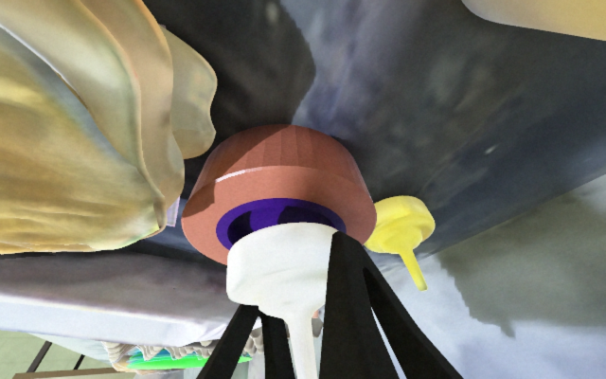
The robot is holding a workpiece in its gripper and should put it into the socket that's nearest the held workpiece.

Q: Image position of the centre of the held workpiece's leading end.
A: x=289, y=251
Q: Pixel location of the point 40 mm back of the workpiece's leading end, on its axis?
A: x=305, y=358
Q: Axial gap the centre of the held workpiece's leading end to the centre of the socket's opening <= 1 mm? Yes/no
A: no
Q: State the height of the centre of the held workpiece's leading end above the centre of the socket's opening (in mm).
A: 9.5 mm
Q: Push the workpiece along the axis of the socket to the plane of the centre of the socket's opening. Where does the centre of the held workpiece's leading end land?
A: x=289, y=233
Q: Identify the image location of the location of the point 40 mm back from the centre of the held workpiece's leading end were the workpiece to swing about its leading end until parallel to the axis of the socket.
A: x=292, y=360
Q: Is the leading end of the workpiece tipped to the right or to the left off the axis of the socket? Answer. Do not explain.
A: left
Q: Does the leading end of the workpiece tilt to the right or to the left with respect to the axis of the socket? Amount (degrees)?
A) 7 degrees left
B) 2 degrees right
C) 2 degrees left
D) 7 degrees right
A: A
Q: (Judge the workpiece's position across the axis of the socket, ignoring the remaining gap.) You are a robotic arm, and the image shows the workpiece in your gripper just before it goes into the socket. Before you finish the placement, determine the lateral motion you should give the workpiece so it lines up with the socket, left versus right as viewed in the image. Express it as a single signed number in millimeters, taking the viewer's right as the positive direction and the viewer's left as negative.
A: -2.7 mm
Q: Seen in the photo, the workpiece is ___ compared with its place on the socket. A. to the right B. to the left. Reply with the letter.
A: A
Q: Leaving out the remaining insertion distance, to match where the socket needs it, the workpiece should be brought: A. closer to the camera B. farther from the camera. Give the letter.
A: B
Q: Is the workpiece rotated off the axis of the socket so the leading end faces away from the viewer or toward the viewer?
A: toward
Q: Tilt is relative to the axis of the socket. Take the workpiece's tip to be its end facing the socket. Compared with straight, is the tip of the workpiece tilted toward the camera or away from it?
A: The tip is tilted 3° toward the camera.
